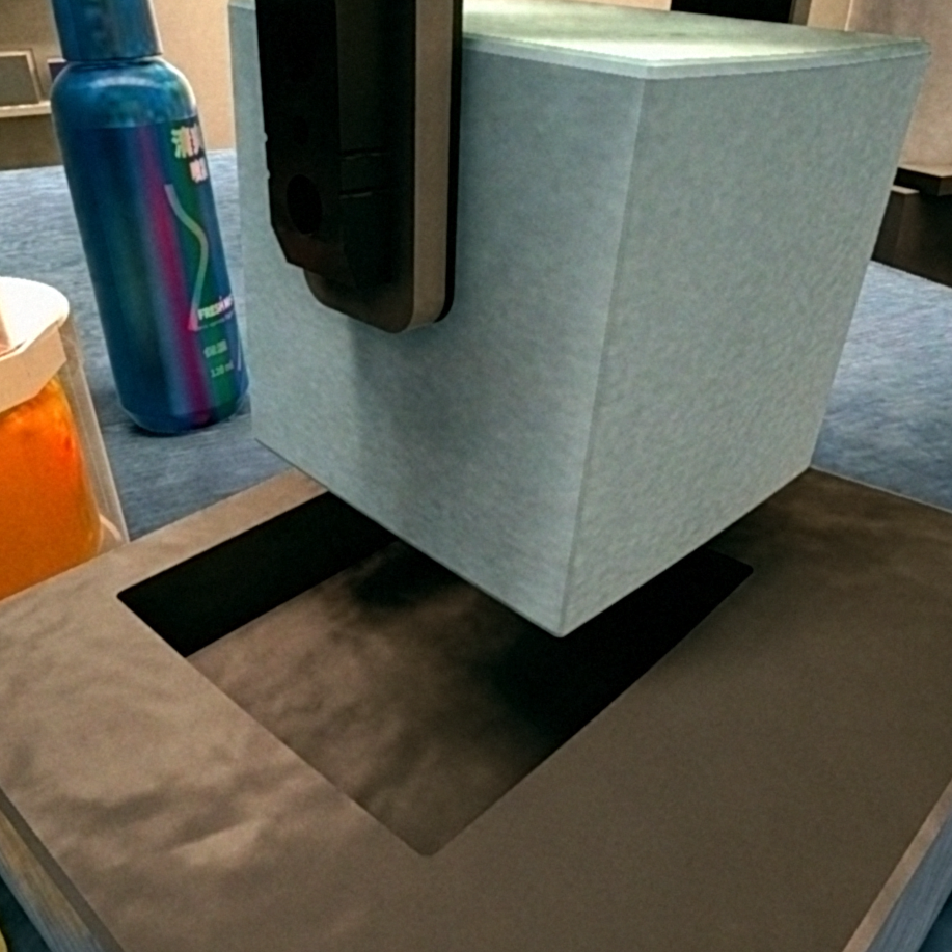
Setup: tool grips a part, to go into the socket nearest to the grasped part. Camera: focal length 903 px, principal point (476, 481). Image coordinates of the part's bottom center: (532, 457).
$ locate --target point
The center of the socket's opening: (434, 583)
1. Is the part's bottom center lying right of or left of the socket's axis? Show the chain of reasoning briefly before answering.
Bottom at (532, 457), socket at (434, 583)
Gap along the axis ≈ 12.8 mm
Pushed straight in, it lands at (533, 519)
Its miss has a component of 101.3 px right
Scale that way ≈ 5.7 px/mm
Offset = 101.3 / 5.7 = 17.8 mm
Final answer: Right
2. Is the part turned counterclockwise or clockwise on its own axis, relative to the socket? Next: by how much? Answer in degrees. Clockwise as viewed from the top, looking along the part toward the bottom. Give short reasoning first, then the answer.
Across its bottom, its midline runs from (398, 389) to (707, 545)
Matched to the socket, that would run from (397, 390) to (708, 544)
So it's rolled about 1° clockwise
Final answer: Clockwise, 1°
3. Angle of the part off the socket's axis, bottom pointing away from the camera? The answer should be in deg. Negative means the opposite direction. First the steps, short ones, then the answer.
If it were straight, the part would be seen about 62° from end-on
It's seen about 61° from end-on
Its top leans 62 - 61 = 1° towards the camera, so its bottom points away from the camera
Final answer: 1
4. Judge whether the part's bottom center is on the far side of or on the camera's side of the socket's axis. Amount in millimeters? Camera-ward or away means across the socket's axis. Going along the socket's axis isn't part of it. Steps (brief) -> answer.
Bottom at (532, 457), socket at (434, 583)
Gap along the axis ≈ 12.8 mm
Pushed straight in, it lands at (533, 519)
Its miss has a component of 60.3 px away from the camera
Scale that way ≈ 3.16 px/mm
Offset = 60.3 / 3.16 = 19.1 mm
Final answer: Far side, 19.1 mm
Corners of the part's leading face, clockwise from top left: (245, 442), (516, 348), (813, 471), (560, 647)
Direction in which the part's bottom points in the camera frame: [-0.06, 0.86, 0.51]
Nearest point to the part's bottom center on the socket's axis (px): (429, 517)
